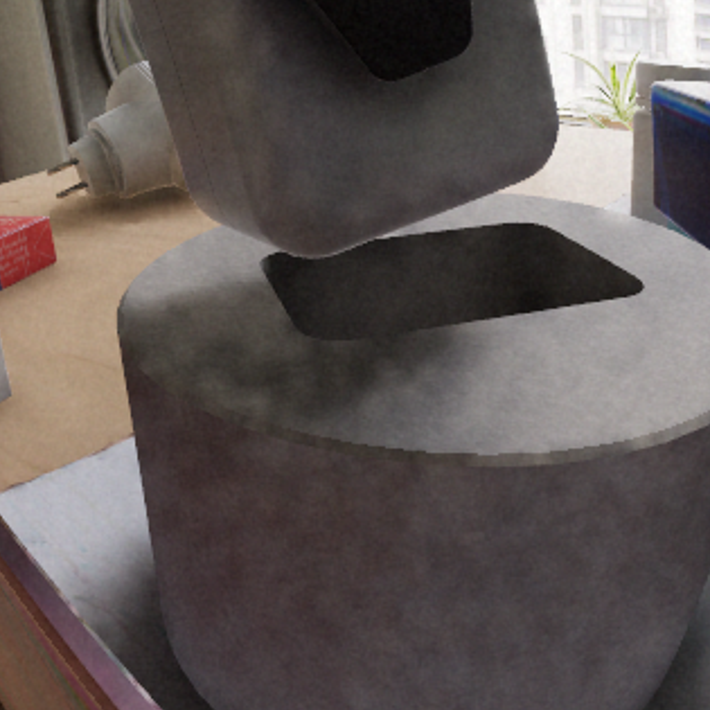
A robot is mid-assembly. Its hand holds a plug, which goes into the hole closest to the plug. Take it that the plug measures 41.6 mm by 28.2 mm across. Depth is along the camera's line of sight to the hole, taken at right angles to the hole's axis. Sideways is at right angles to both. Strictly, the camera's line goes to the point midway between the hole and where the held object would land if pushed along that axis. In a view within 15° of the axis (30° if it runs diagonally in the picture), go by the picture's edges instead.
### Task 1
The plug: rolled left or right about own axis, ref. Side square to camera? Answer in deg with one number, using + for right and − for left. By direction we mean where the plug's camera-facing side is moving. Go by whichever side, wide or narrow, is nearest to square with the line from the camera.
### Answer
+30
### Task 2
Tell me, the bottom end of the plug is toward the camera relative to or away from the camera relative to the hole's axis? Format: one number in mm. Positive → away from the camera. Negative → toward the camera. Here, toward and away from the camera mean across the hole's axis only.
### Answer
+0.3
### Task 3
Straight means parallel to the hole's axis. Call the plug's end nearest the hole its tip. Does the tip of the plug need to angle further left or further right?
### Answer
Further left
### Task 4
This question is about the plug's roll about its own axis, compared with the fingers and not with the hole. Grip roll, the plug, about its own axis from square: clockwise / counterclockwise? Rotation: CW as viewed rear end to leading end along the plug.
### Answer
Counterclockwise
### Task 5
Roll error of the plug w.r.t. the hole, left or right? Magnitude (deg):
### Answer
14 degrees right
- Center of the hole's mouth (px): [447, 269]
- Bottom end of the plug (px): [384, 202]
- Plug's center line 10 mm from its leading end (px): [366, 122]
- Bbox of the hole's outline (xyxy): [253, 219, 660, 346]
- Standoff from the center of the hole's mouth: 8.4 mm
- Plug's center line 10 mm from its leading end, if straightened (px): [379, 120]
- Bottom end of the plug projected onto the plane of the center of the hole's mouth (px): [386, 268]
